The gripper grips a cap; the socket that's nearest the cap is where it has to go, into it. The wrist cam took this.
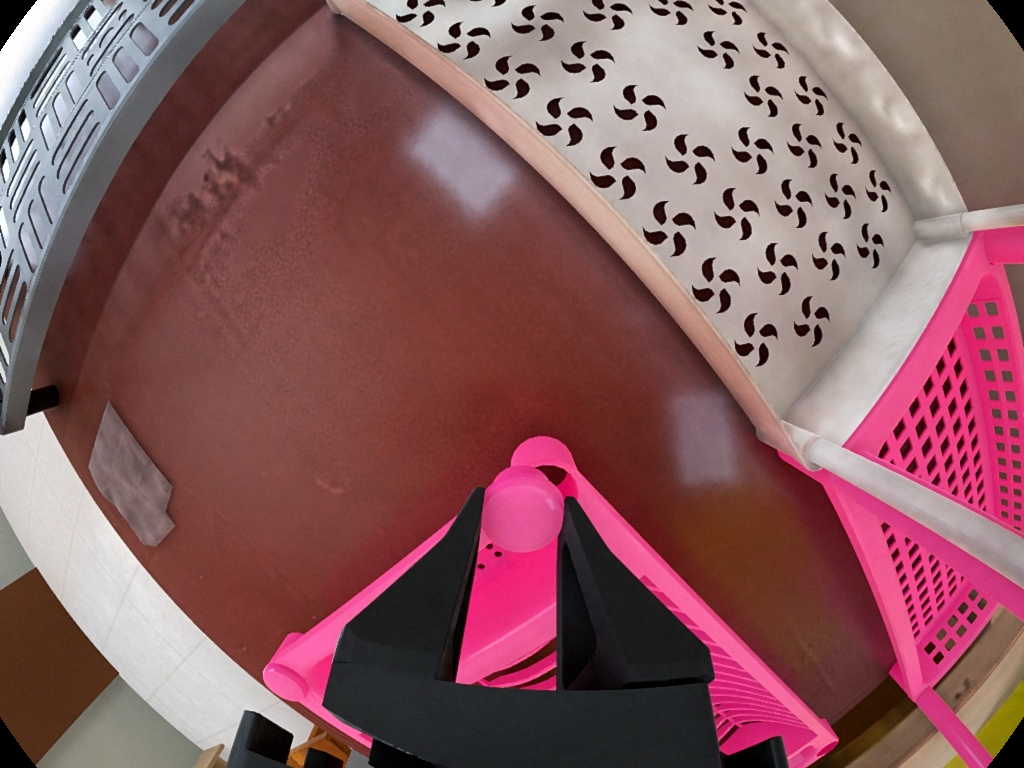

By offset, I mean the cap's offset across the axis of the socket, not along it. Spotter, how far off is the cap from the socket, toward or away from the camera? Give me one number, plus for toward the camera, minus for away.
+3 mm
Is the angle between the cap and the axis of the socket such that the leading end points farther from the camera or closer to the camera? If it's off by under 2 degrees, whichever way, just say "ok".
closer
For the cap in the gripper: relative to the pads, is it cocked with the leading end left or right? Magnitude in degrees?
0 degrees
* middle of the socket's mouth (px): (547, 494)
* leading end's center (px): (521, 491)
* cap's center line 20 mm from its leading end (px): (522, 520)
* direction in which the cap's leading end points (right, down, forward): [0.00, -0.25, 0.97]
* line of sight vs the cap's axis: 29 degrees
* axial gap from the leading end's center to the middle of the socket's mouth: 2 mm
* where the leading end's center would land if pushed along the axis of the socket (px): (521, 489)
